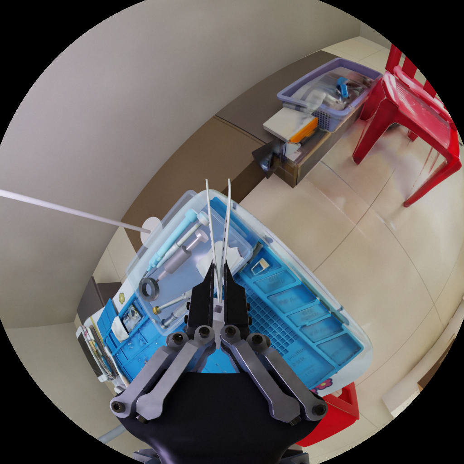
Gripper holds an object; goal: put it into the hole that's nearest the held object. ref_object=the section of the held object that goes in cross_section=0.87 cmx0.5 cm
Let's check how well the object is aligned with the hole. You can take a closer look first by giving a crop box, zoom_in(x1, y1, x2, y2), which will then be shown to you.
zoom_in(160, 250, 260, 350)
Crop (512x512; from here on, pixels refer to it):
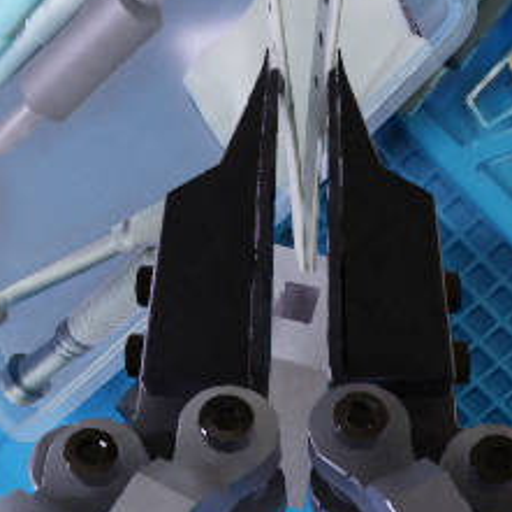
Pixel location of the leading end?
(305, 257)
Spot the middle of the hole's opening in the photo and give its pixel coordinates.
(297, 301)
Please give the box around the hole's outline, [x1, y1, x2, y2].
[272, 280, 321, 324]
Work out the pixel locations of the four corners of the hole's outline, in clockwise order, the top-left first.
(285, 280), (321, 288), (310, 324), (272, 315)
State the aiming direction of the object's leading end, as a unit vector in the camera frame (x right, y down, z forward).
[-0.04, 0.90, 0.44]
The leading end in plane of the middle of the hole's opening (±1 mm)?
no
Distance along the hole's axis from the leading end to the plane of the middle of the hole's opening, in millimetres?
12 mm
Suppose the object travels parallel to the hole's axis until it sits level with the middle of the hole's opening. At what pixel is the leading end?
(298, 301)
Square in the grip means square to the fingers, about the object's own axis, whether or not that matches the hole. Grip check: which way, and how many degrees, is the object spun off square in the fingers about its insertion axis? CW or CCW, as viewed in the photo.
CCW 12°
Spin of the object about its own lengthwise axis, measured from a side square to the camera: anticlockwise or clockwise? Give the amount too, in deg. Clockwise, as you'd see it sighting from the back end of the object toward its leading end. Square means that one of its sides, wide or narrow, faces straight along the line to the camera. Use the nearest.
anticlockwise, 10 degrees
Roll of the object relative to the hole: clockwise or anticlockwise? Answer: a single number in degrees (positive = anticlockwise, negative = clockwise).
24
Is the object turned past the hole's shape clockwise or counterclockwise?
counterclockwise
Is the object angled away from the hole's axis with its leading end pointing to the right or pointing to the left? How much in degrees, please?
right, 6 degrees
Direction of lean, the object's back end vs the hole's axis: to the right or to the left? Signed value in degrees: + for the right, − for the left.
-6
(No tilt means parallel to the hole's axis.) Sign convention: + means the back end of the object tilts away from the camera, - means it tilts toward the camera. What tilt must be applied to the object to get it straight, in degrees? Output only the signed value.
+10
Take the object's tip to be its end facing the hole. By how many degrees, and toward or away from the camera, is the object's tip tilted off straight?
10 degrees, away from the camera.
